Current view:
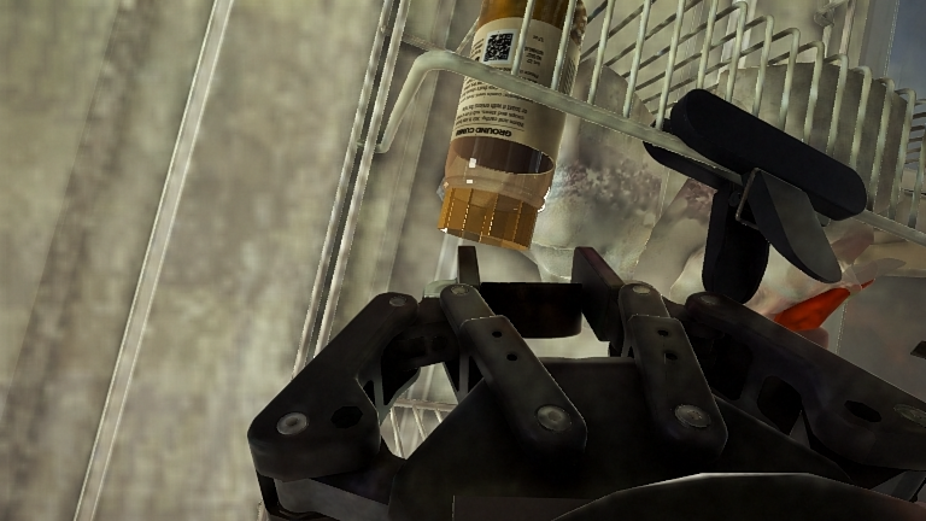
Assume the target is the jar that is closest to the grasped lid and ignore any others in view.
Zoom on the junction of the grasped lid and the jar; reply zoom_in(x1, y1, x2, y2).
zoom_in(390, 110, 720, 440)
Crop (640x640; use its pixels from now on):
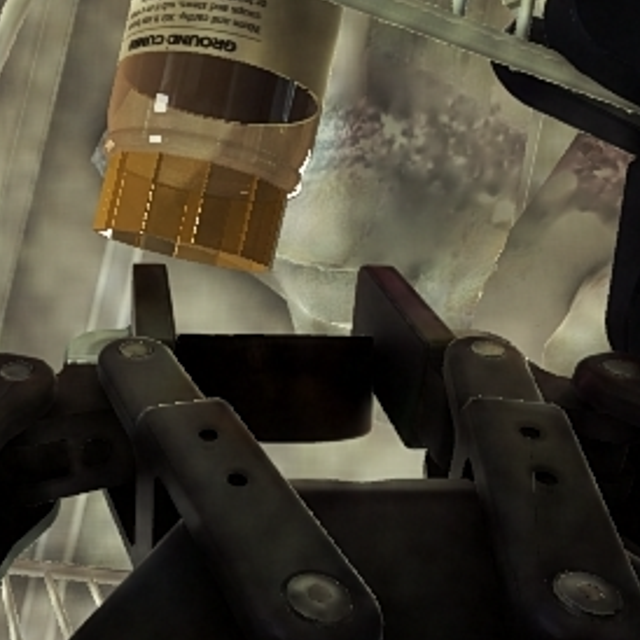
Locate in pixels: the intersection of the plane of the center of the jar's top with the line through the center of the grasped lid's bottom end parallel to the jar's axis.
(277, 273)
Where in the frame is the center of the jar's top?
(182, 251)
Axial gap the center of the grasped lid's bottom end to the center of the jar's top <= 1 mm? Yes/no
no
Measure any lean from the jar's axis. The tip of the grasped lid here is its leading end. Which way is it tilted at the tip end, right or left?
left
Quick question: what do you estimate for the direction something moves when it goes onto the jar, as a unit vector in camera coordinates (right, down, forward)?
[0.22, -0.97, 0.04]
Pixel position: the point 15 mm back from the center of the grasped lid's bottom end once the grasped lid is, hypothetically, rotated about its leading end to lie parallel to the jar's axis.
(247, 405)
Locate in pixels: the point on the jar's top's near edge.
(178, 240)
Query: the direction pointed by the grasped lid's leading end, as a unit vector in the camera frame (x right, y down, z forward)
[0.01, -1.00, 0.05]
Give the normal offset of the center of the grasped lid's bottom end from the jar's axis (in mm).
20.4 mm
